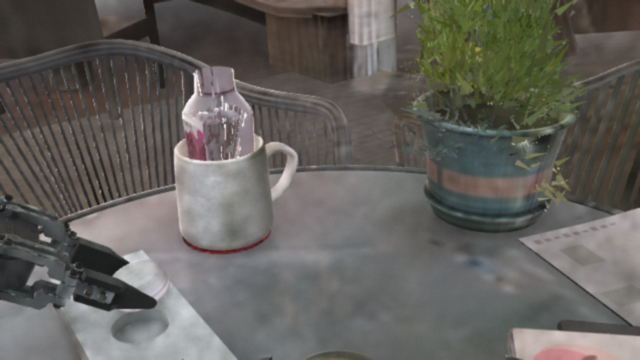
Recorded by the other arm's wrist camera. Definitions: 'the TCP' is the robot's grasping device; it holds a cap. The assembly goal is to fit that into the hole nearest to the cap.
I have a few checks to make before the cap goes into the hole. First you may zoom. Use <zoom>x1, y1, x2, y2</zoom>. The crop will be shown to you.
<zoom>90, 230, 220, 360</zoom>
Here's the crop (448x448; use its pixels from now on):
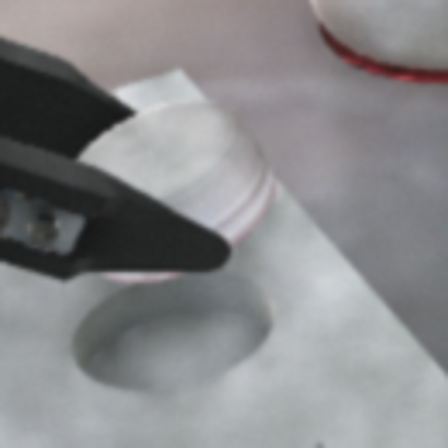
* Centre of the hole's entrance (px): [174, 328]
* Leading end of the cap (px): [183, 219]
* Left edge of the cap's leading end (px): [89, 258]
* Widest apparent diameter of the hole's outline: 207 px
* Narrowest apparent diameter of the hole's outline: 114 px
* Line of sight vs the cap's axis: 59°
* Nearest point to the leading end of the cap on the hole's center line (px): [160, 248]
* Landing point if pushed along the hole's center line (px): [196, 298]

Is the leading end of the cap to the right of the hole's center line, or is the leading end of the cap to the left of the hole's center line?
Right

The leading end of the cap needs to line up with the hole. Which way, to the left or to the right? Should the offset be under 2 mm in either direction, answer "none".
Left

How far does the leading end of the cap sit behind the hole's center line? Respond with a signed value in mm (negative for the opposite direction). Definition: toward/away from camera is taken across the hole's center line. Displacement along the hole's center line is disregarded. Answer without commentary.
9.6

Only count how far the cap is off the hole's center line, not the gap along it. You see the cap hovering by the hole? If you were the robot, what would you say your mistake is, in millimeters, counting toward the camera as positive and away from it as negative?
-9.6 mm

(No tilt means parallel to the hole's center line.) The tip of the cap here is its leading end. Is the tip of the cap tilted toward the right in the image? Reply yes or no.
yes

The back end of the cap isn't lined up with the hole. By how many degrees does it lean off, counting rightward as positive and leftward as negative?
-13°
